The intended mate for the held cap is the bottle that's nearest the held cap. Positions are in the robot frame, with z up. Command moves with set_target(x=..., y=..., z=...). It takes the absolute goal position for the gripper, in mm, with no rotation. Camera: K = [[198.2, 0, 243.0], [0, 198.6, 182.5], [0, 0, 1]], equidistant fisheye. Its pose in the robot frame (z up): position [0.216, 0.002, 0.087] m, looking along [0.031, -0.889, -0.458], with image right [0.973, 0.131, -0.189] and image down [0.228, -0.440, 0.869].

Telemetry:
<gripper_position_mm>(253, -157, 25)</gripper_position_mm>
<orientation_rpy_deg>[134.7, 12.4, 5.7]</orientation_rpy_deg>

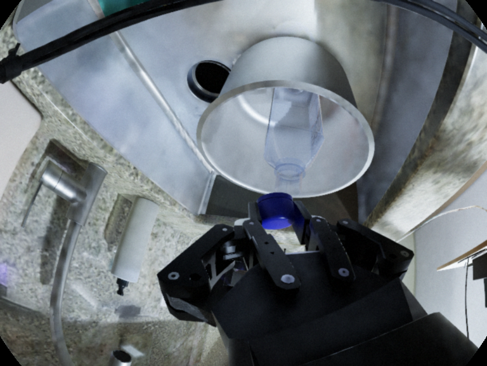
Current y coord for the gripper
-157 mm

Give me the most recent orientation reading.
[134.7, 12.4, 5.7]

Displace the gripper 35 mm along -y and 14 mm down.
set_target(x=253, y=-192, z=11)
